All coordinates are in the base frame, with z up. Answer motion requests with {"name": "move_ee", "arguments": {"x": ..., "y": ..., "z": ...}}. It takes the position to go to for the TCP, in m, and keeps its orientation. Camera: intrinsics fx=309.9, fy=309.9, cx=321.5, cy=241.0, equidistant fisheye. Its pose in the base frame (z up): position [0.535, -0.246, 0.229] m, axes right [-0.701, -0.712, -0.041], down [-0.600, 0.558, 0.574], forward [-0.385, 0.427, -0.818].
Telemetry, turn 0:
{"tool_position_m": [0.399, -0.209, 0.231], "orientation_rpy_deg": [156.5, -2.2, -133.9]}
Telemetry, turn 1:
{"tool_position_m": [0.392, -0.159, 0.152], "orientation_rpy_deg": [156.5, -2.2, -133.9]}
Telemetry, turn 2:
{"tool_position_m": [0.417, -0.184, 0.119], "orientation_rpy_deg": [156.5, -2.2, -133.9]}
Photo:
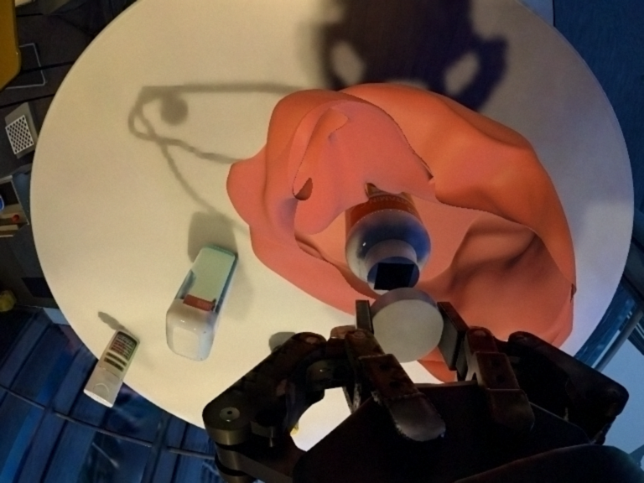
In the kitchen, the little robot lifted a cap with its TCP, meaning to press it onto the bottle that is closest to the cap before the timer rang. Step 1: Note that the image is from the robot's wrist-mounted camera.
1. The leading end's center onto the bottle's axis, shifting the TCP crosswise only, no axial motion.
{"name": "move_ee", "arguments": {"x": 0.423, "y": -0.187, "z": 0.119}}
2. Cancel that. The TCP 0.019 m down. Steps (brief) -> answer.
Now at [0.417, -0.184, 0.119]
Move by [0.000, 0.000, -0.019]
x: 0.417 + 0.000 = 0.417
y: -0.184 + 0.000 = -0.184
z: 0.119 - 0.019 = 0.100
Answer: {"name": "move_ee", "arguments": {"x": 0.417, "y": -0.184, "z": 0.100}}
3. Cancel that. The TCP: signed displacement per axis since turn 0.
[0.018, 0.025, -0.112]
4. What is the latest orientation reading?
[156.5, -2.2, -133.9]
